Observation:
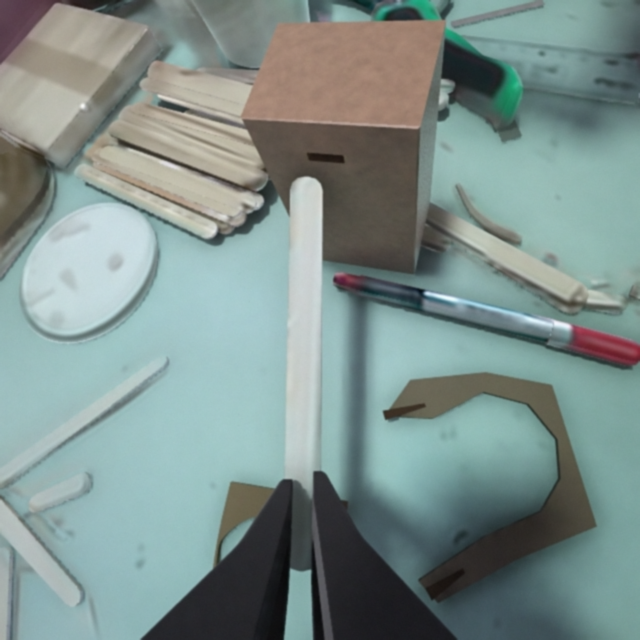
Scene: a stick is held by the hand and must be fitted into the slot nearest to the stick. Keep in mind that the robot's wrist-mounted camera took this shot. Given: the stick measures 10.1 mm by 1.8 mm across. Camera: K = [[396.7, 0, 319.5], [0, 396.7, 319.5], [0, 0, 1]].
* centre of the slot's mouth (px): (325, 158)
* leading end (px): (306, 177)
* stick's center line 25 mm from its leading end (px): (305, 253)
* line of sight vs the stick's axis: 60 degrees
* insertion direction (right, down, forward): [0.26, -0.93, 0.27]
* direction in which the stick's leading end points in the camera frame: [0.01, -0.98, 0.18]
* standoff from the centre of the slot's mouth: 5 mm
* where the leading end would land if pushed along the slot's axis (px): (311, 164)
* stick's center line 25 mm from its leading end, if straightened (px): (283, 247)
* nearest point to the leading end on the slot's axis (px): (321, 172)

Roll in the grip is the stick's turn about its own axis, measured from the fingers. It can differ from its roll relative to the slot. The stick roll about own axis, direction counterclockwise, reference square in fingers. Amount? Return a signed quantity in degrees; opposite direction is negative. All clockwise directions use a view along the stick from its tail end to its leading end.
0

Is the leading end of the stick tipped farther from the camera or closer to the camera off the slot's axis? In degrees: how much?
3 degrees closer

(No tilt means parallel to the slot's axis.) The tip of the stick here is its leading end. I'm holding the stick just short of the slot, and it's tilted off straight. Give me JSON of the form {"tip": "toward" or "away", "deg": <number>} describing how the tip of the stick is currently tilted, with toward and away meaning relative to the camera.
{"tip": "toward", "deg": 3}

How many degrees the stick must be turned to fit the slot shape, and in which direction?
14° counterclockwise

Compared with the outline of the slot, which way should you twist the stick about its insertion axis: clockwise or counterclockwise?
Twist it counterclockwise.

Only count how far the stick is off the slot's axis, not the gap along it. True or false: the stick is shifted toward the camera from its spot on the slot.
False

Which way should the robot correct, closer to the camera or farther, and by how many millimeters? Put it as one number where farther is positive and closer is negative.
-5 mm

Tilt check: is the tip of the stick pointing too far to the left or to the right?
left
